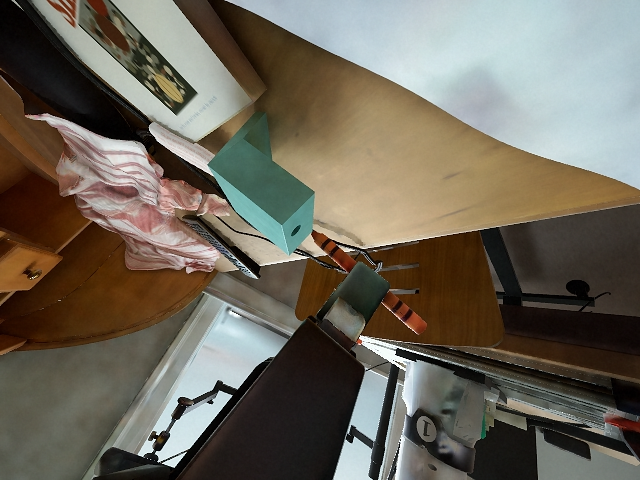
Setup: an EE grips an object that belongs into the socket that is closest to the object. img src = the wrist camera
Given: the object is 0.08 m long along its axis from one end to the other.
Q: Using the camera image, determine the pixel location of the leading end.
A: (312, 232)

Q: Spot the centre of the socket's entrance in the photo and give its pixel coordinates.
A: (296, 230)

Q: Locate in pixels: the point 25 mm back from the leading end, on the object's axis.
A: (343, 259)

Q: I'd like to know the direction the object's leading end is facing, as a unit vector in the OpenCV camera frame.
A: [-0.73, -0.64, 0.23]

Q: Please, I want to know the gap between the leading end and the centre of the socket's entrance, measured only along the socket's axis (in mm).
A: 8.9 mm

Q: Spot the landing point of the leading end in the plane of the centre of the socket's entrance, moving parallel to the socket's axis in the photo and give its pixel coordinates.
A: (301, 223)

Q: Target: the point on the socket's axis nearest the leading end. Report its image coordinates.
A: (306, 239)

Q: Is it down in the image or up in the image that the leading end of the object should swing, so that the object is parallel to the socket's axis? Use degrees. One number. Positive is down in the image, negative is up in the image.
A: 3.0

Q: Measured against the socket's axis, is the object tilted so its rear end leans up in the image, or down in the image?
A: down
